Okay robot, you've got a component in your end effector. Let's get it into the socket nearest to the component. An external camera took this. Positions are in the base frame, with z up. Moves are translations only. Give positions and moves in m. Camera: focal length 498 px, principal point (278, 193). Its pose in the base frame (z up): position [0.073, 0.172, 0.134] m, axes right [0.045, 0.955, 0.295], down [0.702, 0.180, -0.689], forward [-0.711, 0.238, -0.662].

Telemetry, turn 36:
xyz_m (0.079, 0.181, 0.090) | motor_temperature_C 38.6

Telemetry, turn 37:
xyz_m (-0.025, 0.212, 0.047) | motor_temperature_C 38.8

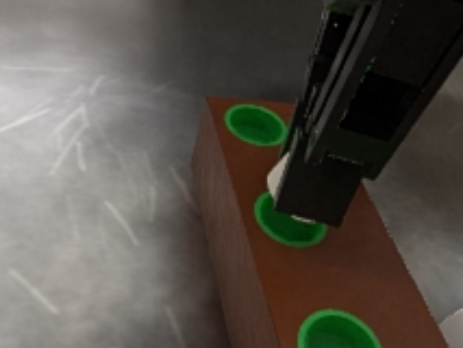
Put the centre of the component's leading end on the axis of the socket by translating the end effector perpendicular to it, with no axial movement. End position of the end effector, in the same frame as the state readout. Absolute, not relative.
(-0.027, 0.215, 0.047)
